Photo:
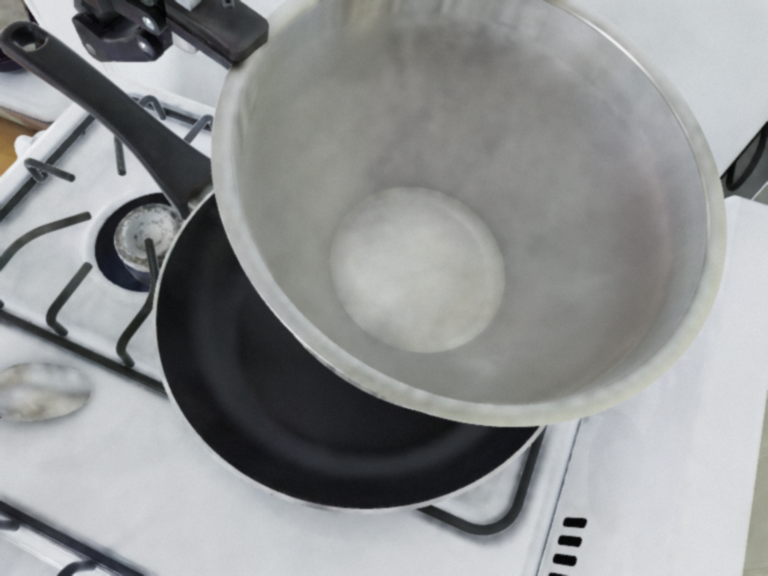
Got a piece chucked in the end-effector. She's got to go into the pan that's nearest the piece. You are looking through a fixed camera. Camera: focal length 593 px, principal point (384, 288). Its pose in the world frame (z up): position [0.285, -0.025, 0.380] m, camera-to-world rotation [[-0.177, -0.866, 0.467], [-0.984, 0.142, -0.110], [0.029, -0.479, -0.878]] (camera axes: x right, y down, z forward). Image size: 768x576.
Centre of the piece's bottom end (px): (419, 265)
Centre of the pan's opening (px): (368, 290)
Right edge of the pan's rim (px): (574, 308)
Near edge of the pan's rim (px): (344, 508)
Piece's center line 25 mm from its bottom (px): (430, 247)
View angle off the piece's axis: 27.1°
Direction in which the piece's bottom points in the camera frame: [-0.18, 0.35, 0.92]
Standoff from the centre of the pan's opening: 33.2 mm
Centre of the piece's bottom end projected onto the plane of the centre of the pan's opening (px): (415, 292)
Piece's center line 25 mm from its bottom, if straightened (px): (423, 242)

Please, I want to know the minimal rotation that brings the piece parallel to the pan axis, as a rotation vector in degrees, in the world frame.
[-8, 9, 0]

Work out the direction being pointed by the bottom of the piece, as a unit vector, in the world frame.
[0.15, 0.13, -0.98]

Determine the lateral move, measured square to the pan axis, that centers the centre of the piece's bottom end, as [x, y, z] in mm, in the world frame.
[6.1, 29.1, 0.0]

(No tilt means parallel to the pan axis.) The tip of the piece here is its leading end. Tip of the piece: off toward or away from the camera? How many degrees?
Away, 6.7°

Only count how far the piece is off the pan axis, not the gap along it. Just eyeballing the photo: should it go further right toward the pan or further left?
It should go further left.

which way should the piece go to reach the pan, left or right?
left

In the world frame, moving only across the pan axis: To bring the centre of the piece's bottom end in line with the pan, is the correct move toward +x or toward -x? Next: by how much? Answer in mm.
6.1 mm +x

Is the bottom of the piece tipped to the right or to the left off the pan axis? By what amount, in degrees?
9.5° left

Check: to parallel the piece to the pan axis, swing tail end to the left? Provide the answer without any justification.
Yes
